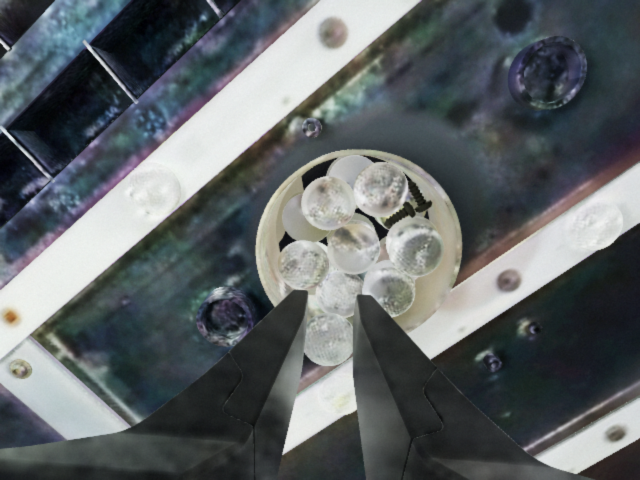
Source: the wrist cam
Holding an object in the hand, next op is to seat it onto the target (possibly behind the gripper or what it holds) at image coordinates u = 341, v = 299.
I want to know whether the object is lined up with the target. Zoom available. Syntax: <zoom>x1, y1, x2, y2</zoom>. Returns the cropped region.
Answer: <zoom>230, 250, 390, 410</zoom>
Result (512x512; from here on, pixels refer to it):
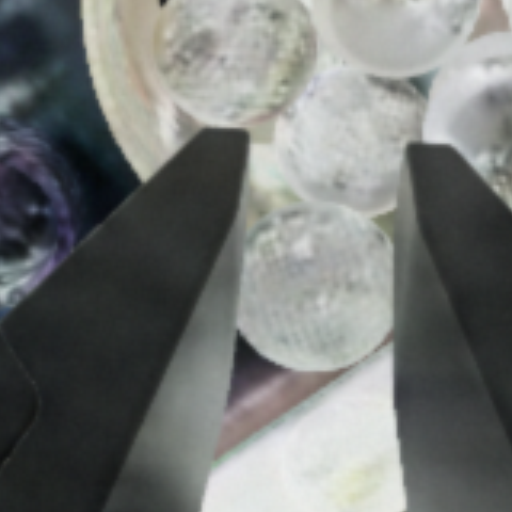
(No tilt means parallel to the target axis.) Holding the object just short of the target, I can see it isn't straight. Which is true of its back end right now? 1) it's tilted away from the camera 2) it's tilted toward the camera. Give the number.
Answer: 2
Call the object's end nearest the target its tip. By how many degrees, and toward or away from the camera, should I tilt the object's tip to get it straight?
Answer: 7 degrees, toward the camera.
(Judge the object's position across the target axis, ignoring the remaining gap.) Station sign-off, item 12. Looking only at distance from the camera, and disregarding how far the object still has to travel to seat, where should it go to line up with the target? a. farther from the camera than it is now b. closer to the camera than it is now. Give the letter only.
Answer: b
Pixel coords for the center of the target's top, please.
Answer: (357, 157)
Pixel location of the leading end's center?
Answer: (314, 282)
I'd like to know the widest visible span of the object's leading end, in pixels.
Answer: 177
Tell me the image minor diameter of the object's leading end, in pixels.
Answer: 165
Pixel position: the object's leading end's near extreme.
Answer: (308, 197)
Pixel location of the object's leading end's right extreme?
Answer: (403, 276)
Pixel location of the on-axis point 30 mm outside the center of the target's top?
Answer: (377, 338)
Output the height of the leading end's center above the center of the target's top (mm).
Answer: 8
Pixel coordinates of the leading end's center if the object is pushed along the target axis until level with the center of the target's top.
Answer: (313, 237)
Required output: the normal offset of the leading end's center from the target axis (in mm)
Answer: 9
